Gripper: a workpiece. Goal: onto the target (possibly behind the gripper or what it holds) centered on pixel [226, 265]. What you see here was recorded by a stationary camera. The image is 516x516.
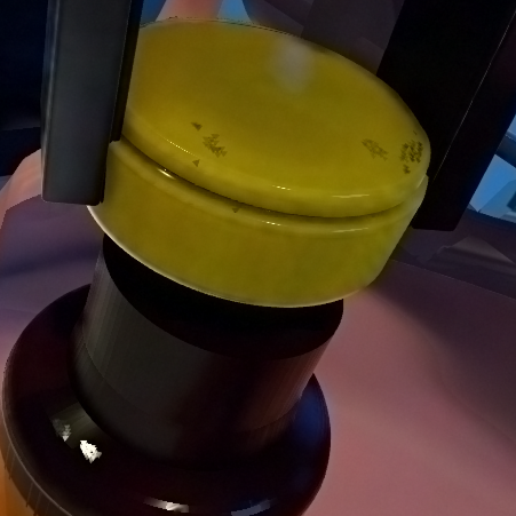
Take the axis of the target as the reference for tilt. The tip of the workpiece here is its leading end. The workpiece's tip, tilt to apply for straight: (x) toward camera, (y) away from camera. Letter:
x
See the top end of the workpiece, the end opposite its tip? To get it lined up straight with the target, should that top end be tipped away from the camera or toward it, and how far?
Away from the camera, 2 degrees.
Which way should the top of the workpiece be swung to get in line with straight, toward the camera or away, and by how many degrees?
Away from the camera, 2°
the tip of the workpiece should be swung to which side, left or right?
left
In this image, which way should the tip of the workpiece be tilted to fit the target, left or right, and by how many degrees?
Left, 3 degrees
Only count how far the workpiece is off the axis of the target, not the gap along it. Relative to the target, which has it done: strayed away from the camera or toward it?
away
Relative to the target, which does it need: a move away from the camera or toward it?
toward
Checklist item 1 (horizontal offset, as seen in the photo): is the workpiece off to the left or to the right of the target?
Left
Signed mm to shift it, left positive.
-1.9 mm
